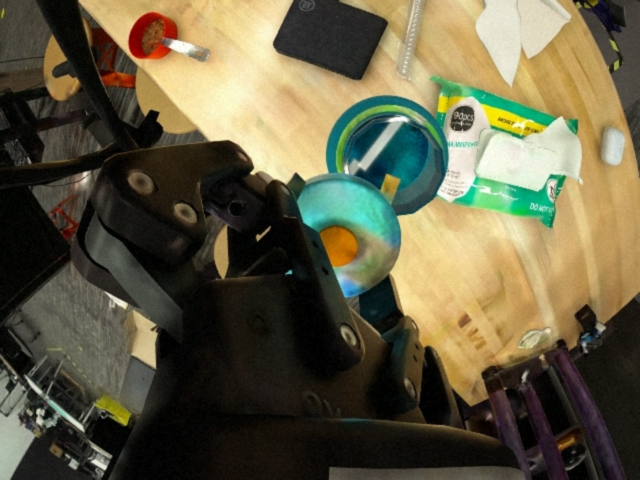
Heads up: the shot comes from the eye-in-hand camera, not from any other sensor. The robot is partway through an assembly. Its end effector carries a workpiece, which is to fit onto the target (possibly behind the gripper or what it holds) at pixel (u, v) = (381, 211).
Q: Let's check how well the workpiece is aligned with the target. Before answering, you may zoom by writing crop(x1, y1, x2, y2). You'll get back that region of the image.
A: crop(240, 150, 450, 360)
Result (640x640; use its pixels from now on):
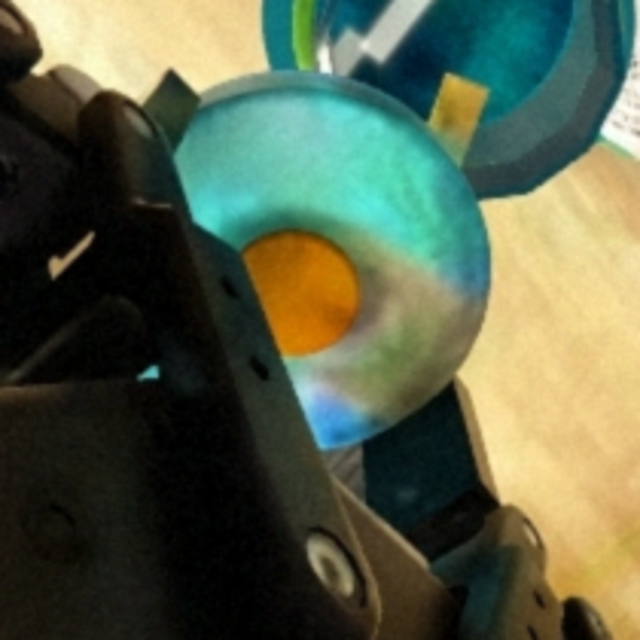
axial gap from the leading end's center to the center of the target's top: 17.2 mm
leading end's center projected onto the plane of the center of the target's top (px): x=298, y=216

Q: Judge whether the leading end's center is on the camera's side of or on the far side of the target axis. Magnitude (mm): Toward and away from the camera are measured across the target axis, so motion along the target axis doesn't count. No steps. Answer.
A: 6.1 mm to the far side
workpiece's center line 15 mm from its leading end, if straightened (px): x=285, y=291

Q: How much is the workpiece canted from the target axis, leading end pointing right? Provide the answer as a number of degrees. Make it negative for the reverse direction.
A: -5

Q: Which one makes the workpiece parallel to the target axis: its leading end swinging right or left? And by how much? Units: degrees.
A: 5 degrees right

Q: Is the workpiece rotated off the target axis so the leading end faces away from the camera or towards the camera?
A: away

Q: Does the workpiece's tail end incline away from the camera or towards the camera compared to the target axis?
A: towards
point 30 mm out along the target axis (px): x=446, y=250
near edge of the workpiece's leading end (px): x=280, y=68
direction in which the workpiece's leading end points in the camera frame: [0.04, -0.40, 0.91]
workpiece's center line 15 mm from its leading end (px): x=293, y=286
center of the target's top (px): x=432, y=186
